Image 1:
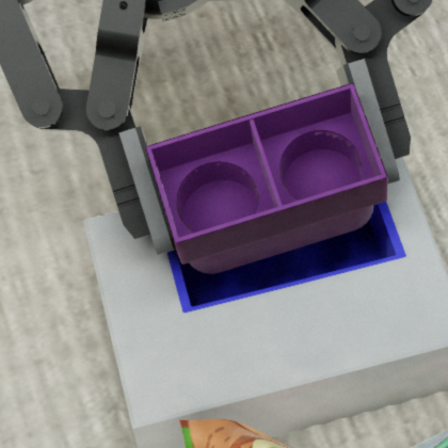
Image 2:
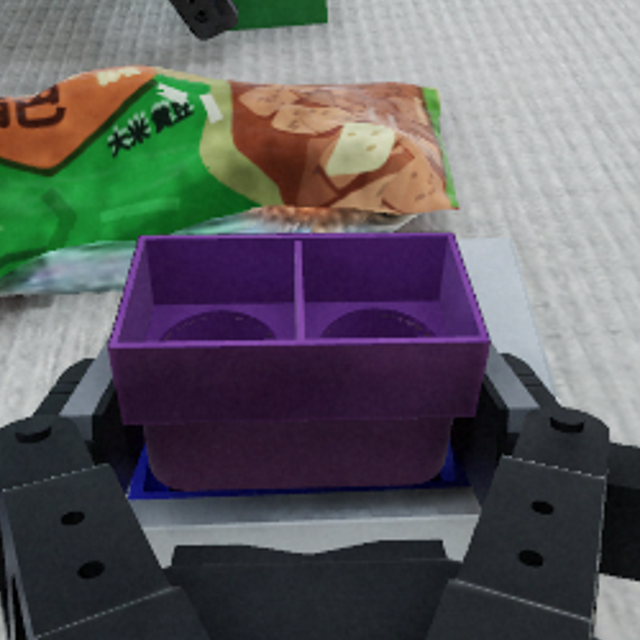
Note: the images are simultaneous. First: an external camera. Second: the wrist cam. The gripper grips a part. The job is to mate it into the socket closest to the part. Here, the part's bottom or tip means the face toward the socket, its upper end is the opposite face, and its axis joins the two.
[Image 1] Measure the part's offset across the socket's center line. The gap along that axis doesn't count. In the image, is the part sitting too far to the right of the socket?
No
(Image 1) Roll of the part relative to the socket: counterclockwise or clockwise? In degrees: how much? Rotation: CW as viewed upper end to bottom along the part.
counterclockwise, 1.7°
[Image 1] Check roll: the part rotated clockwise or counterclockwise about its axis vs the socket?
counterclockwise
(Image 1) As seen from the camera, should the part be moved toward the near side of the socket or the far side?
near
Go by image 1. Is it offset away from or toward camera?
Away
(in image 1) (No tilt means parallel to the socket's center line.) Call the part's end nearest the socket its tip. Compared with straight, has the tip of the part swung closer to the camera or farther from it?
farther
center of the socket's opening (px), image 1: (280, 236)
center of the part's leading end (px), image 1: (273, 210)
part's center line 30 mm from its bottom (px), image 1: (267, 173)
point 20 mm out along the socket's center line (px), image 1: (278, 201)
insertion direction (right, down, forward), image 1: [0.03, 0.54, 0.84]
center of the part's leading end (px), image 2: (298, 428)
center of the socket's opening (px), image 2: (299, 413)
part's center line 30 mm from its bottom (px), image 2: (299, 321)
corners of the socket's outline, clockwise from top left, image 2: (164, 356), (434, 344), (456, 480), (142, 493)
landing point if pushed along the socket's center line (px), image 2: (300, 441)
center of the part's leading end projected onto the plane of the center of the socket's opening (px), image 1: (274, 219)
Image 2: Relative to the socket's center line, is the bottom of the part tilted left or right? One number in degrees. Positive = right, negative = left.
-5.3
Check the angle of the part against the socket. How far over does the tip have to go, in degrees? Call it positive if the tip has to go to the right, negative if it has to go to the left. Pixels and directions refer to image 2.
+5.3°
